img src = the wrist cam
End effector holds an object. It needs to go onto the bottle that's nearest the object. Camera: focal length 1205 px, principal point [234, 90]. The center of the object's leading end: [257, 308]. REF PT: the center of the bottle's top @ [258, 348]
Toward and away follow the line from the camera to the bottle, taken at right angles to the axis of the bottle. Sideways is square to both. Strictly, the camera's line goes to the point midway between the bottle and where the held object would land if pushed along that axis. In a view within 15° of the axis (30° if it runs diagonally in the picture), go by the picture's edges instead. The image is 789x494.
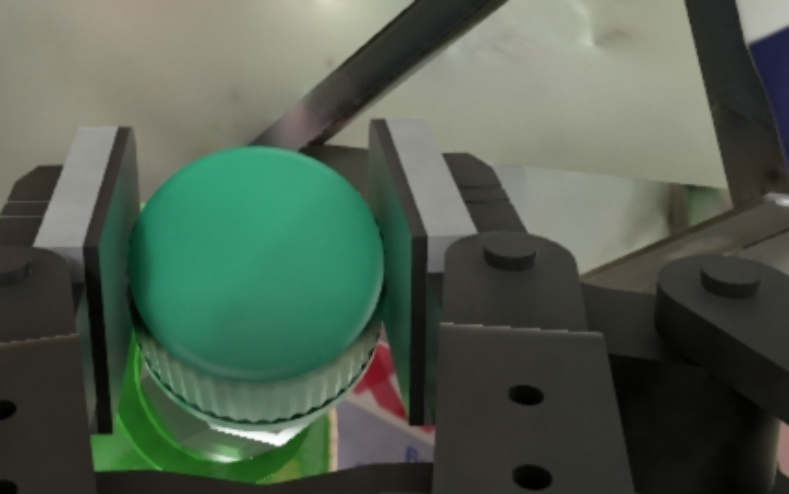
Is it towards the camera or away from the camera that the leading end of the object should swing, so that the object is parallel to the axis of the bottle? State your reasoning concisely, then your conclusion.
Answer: Leading end at [257, 308]
10 mm back along its center line: [256, 277]
If it were straight, that would be at [291, 287]
The difference has a component of 21.0 px towards the camera
At about 7.25 px/mm, that's 21.0 / 7.25 = 2.9 mm
Its tail end leans asin(2.9 / 10) = 17° that way, so its leading end points away from the camera
So: towards

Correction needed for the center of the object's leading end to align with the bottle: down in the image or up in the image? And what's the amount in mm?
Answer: down, 4.5 mm

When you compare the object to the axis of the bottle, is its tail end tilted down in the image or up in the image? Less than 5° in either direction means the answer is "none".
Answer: up

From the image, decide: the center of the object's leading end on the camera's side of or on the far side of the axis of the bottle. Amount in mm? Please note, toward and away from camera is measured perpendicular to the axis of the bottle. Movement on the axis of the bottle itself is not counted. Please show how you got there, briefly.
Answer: Leading end at [257, 308], bottle at [258, 348]
Gap along the axis ≈ 12.2 mm
Pushed straight on, it lands at [220, 331]
Its miss has a component of 24.4 px towards the camera
Scale that way ≈ 6.59 px/mm
Offset = 24.4 / 6.59 = 3.7 mm
So: camera's side, 3.7 mm
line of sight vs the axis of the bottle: 28°
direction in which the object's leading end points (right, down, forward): [0.03, 0.53, 0.85]
